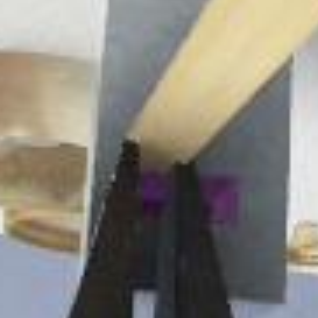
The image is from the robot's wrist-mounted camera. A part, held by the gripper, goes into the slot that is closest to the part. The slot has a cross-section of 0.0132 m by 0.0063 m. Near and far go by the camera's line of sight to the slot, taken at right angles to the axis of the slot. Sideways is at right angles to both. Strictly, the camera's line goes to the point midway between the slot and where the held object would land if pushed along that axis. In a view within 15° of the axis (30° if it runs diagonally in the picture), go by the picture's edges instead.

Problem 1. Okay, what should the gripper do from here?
Tilt the part's rear end 4.4° left, pivoting on its leading end. Twist it 21.7° counterclockwise, as seen from its rear end. Shift the part 7.0 mm right. Then slide it straight in.
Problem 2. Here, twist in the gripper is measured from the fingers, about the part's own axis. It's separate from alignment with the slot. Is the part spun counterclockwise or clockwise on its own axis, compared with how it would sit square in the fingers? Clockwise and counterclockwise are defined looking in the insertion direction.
clockwise
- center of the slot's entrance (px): [184, 195]
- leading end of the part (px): [147, 160]
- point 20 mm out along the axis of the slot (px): [205, 161]
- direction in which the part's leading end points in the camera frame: [-0.11, 0.22, 0.97]
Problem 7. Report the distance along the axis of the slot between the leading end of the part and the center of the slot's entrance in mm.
Unclear from nearly end-on: probably 0 to 9 mm. A side view would settle it.
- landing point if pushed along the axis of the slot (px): [144, 169]
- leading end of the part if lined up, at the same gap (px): [189, 187]
